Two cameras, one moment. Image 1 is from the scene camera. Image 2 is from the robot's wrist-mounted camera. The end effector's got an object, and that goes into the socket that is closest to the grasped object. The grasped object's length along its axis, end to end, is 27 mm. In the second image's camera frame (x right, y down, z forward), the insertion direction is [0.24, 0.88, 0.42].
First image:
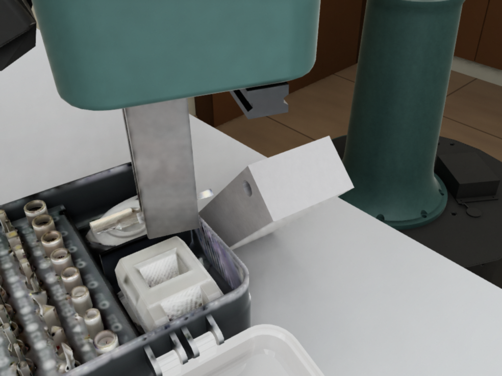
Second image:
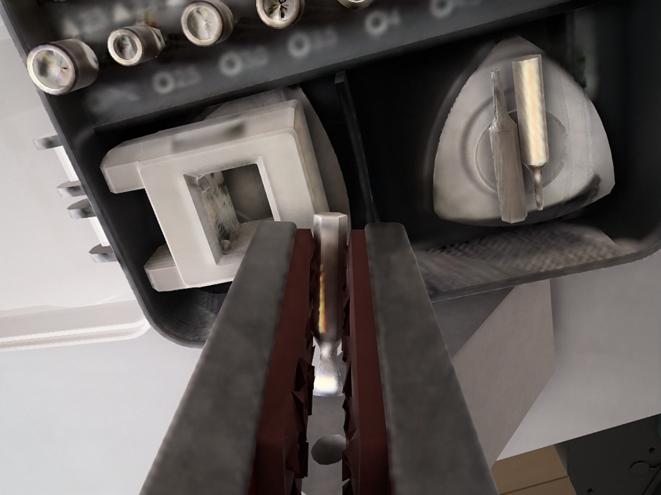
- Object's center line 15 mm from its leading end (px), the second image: (329, 299)
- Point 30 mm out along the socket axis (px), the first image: (172, 217)
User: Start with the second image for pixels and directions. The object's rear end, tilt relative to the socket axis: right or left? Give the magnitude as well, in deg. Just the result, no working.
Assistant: 16.7° right
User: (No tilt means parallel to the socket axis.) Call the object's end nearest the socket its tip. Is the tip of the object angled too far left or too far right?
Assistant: Too far left
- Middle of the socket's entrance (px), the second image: (329, 449)
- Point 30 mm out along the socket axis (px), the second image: (278, 294)
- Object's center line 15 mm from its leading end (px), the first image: (171, 206)
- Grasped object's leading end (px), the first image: (212, 191)
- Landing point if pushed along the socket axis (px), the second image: (347, 456)
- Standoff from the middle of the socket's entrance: 12.9 mm
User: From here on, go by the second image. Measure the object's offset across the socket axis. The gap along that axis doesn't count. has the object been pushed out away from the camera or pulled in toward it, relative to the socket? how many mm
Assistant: pulled in toward the camera, 2.7 mm
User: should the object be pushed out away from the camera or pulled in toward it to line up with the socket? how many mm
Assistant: pushed out away from the camera, 2.7 mm
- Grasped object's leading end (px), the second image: (327, 395)
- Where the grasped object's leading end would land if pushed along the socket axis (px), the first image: (242, 179)
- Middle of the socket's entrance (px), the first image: (247, 188)
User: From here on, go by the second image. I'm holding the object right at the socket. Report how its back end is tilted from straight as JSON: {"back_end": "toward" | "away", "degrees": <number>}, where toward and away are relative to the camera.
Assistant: {"back_end": "away", "degrees": 8.5}
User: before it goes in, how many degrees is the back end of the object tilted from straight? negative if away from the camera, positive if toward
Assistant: -8.5°
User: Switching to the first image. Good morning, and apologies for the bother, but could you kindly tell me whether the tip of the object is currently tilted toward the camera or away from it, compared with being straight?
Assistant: Toward
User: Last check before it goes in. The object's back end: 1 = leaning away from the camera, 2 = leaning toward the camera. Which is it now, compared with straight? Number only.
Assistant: 1
